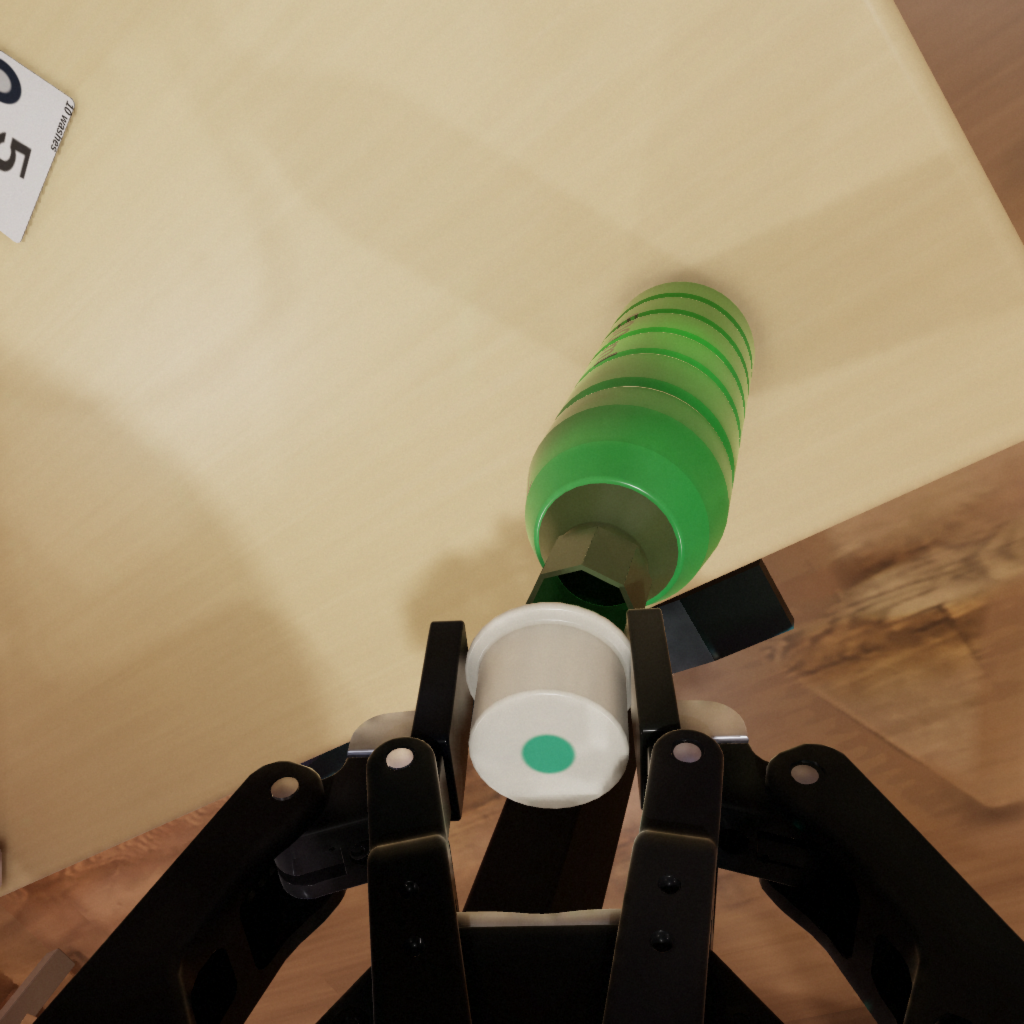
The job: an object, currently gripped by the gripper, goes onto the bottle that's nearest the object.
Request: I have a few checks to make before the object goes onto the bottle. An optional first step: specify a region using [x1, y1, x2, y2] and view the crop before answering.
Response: [340, 320, 800, 780]
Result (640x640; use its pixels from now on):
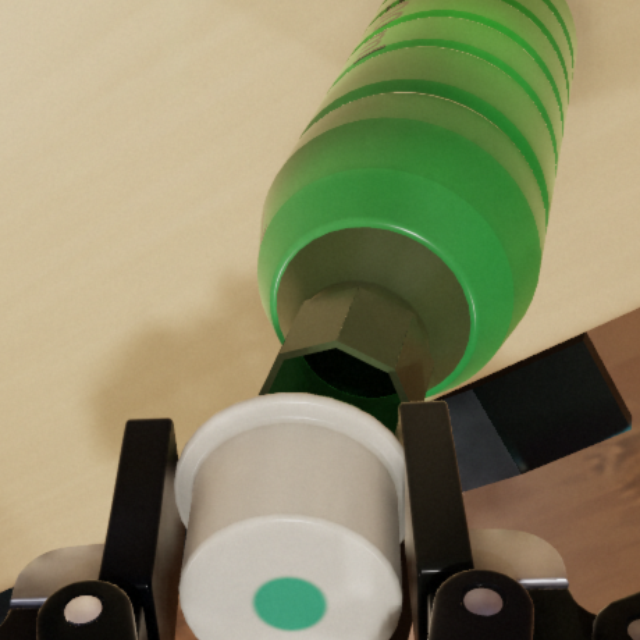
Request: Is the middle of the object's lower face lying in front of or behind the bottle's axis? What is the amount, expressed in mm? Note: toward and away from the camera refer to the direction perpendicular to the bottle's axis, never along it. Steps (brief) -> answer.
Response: Leading end at (295, 488), bottle at (335, 410)
Gap along the axis ≈ 39.5 mm
Pushed straight on, it lands at (350, 350)
Its miss has a component of 61.2 px toward the viewer
Scale that way ≈ 4.66 px/mm
Offset = 61.2 / 4.66 = 13.1 mm
So: 13.1 mm in front
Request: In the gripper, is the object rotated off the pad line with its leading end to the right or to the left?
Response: right
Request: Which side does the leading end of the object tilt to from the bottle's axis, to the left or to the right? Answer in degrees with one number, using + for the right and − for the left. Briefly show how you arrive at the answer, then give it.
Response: Leading end at (295, 488)
20 mm back along its center line: (289, 585)
If it were straight, that would be at (259, 577)
The difference has a component of 31.2 px to the right
At about 7.43 px/mm, that's 31.2 / 7.43 = 4.2 mm
Its back end leans asin(4.2 / 20) = 12° that way, so its leading end points to the left
So: -12
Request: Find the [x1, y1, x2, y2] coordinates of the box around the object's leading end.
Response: [175, 389, 417, 577]
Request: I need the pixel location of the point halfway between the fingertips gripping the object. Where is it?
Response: (290, 457)
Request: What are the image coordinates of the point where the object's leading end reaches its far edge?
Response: (262, 573)
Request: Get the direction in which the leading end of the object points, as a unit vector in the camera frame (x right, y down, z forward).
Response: [0.07, -0.52, 0.85]
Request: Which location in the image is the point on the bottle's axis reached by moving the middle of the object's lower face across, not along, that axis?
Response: (280, 553)
